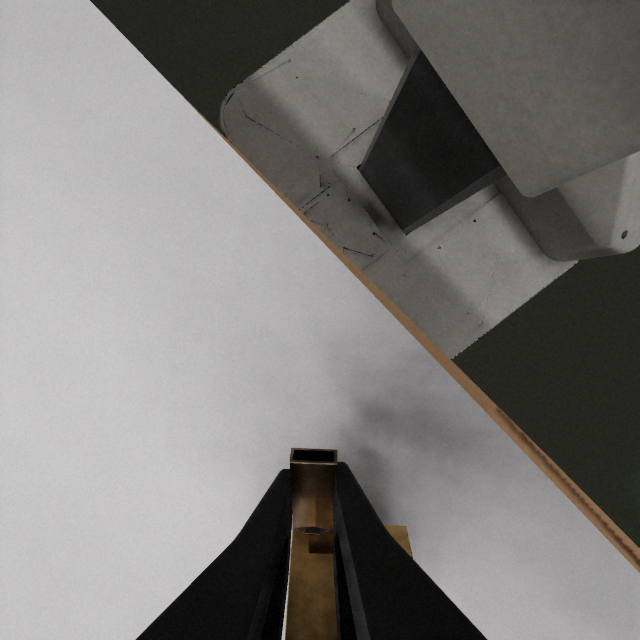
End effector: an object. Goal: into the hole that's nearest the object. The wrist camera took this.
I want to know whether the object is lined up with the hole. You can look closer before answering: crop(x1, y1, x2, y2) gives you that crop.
crop(240, 370, 440, 570)
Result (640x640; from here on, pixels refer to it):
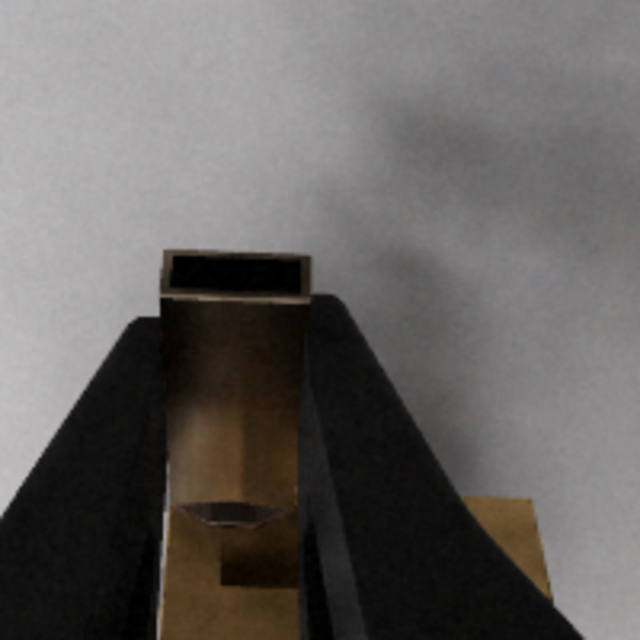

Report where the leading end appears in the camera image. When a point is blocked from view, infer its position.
(233, 505)

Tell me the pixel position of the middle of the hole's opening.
(289, 556)

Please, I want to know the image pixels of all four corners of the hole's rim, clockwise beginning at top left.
(220, 525), (356, 528), (361, 589), (218, 586)

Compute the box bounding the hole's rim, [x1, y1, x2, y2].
[218, 525, 361, 589]

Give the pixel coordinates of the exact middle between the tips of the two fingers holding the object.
(234, 360)

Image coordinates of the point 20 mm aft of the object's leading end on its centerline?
(234, 393)

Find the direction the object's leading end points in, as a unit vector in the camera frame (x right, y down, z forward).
[-0.02, 0.81, 0.59]

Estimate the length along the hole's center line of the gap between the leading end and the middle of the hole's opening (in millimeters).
2.4 mm

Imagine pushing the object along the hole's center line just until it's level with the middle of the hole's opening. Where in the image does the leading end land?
(232, 521)

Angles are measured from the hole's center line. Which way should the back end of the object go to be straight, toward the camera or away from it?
Away from the camera, by 9°.

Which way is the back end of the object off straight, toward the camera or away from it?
Toward the camera, by 9°.

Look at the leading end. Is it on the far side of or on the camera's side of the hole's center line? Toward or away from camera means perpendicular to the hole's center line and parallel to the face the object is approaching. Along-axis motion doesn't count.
far side

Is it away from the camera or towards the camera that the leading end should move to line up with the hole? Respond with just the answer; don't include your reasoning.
towards

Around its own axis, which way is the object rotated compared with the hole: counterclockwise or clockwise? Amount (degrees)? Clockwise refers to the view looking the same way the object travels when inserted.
clockwise, 2°

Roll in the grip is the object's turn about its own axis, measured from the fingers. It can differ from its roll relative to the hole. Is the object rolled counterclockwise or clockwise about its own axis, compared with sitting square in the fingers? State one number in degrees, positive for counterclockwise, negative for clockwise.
-1
